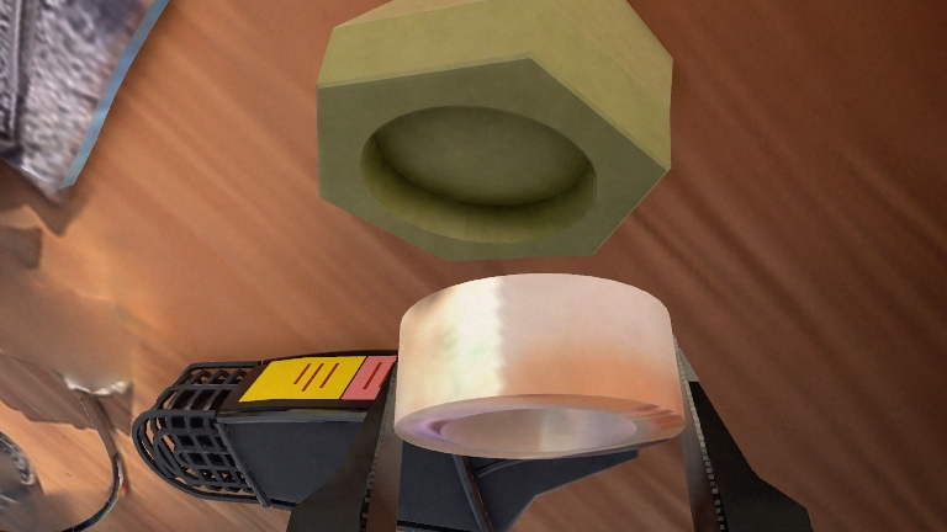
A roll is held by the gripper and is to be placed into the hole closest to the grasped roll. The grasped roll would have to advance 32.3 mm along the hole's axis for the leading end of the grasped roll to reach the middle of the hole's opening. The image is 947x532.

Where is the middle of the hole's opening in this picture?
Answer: (477, 185)
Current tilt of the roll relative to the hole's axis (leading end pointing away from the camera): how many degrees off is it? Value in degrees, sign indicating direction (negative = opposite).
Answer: +1
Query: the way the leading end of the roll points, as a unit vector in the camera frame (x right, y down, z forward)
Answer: [0.01, -0.89, 0.46]
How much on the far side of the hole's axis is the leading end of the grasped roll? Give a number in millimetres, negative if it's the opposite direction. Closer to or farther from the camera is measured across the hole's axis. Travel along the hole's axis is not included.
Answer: -1.6
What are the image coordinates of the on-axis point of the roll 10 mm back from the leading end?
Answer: (535, 384)
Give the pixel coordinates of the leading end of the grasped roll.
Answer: (532, 332)
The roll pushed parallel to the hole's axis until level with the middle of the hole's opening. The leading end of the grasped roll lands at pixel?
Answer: (544, 188)
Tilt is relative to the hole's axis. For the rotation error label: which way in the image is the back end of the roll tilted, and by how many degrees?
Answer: Right, 7°
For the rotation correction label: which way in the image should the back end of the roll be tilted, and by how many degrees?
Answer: Left, 7°
